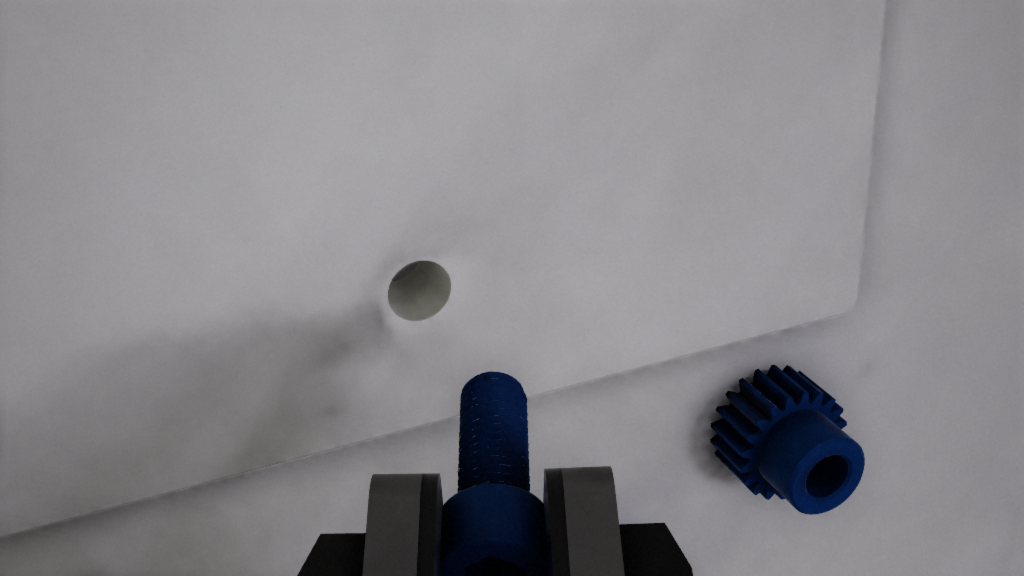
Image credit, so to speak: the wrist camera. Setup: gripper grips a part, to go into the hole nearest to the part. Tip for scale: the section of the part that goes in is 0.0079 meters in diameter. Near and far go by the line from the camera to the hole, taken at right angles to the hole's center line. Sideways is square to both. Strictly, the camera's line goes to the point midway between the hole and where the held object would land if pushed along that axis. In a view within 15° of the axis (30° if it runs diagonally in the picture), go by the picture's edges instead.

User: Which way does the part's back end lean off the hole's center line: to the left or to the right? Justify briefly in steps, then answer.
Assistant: Leading end at (493, 396)
20 mm back along its center line: (493, 523)
If it were straight, that would be at (562, 488)
The difference has a component of 76.0 px to the left
At about 9.46 px/mm, that's 76.0 / 9.46 = 8.0 mm
Its back end leans asin(8.0 / 20) = 24° that way, so its leading end points to the right
Answer: left

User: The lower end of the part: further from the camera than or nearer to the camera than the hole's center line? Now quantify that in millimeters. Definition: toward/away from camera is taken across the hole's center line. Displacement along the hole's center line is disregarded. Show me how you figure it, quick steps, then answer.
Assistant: Leading end at (493, 396), hole at (420, 291)
Gap along the axis ≈ 27.2 mm
Pushed straight in, it lands at (422, 301)
Its miss has a component of 9.5 px further from the camera
Scale that way ≈ 6.16 px/mm
Offset = 9.5 / 6.16 = 1.5 mm
Answer: further, 1.5 mm

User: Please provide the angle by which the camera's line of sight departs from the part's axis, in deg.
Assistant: 42°

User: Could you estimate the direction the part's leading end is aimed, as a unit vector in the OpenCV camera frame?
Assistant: [-0.01, -0.60, 0.80]

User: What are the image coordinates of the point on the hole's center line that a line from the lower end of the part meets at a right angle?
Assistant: (491, 385)
